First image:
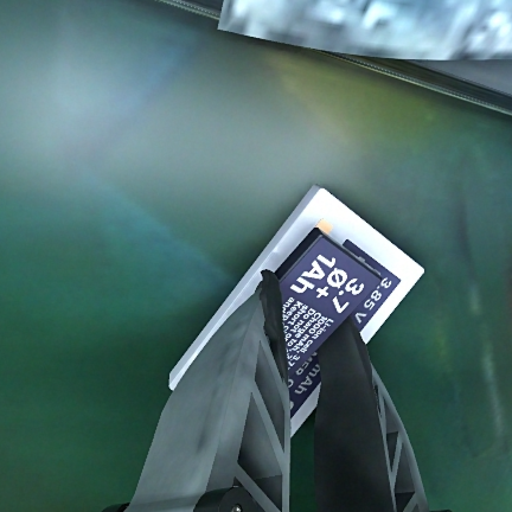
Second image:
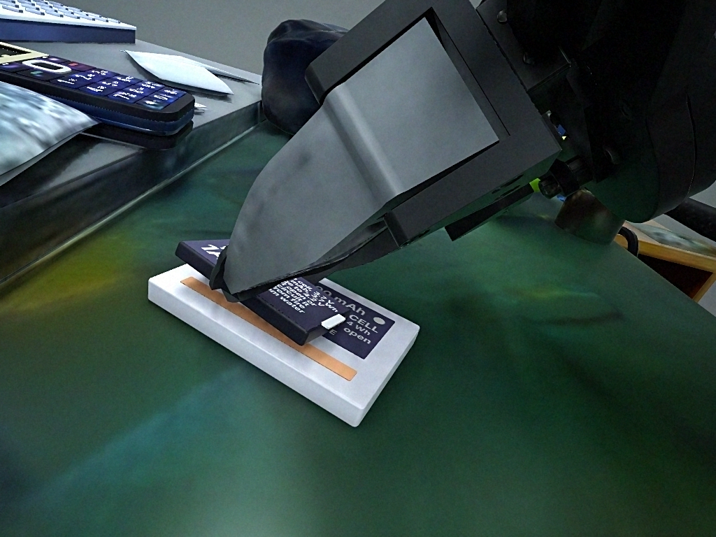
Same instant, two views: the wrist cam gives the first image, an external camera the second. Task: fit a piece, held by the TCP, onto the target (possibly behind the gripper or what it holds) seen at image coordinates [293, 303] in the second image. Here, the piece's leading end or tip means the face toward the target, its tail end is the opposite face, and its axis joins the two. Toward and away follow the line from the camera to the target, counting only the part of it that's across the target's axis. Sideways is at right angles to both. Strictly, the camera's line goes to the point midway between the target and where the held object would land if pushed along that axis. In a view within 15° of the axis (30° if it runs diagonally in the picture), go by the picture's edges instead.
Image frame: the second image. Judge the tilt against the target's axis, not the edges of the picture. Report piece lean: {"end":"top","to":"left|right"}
{"end":"top","to":"right"}

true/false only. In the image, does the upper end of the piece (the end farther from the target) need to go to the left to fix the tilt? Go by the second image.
true

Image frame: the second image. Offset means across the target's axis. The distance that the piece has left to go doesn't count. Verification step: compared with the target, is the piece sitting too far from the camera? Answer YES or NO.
NO

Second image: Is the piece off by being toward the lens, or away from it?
Toward the lens, 6 mm.

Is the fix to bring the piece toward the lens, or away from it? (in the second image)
Away from the lens, 6 mm.

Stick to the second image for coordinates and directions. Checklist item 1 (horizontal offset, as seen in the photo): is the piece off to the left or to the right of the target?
Left

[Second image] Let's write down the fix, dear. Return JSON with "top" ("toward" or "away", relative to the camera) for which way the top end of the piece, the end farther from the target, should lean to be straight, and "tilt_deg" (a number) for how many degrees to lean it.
{"top": "toward", "tilt_deg": 10}

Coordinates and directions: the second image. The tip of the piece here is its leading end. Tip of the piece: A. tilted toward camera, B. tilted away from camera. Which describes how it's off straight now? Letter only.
A
